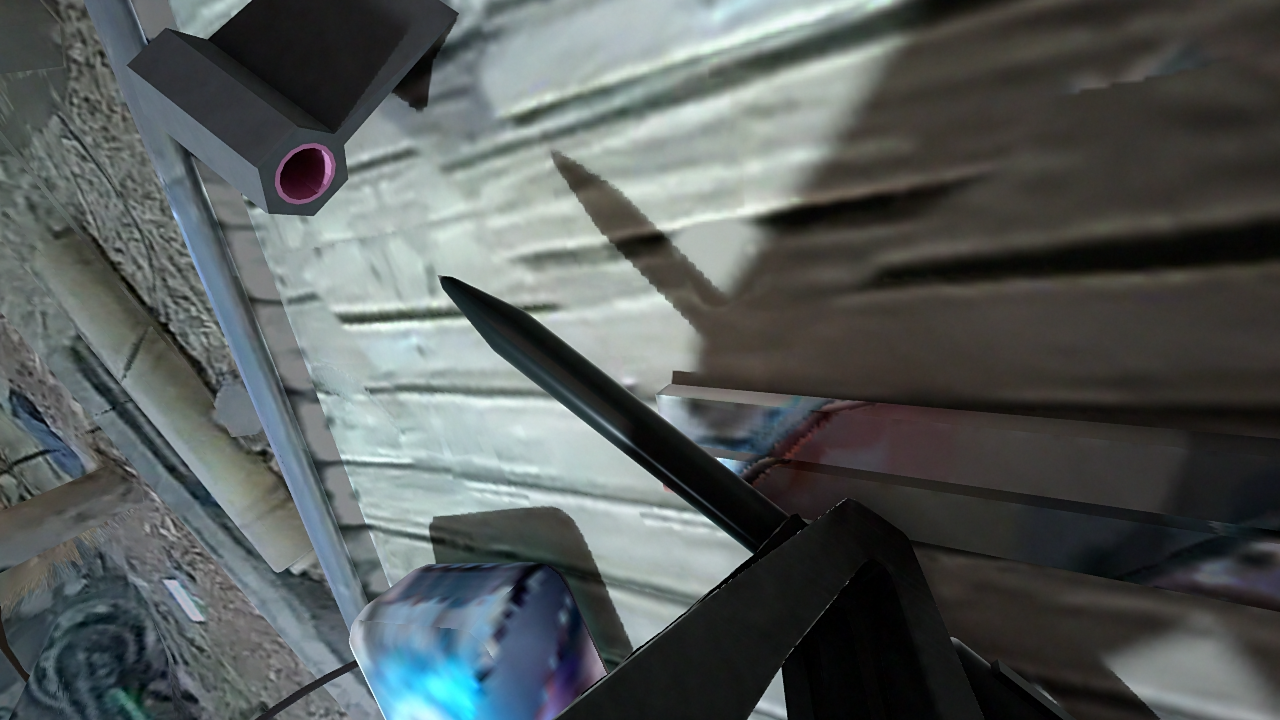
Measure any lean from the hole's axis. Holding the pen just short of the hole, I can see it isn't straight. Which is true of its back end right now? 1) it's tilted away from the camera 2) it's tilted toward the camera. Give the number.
1
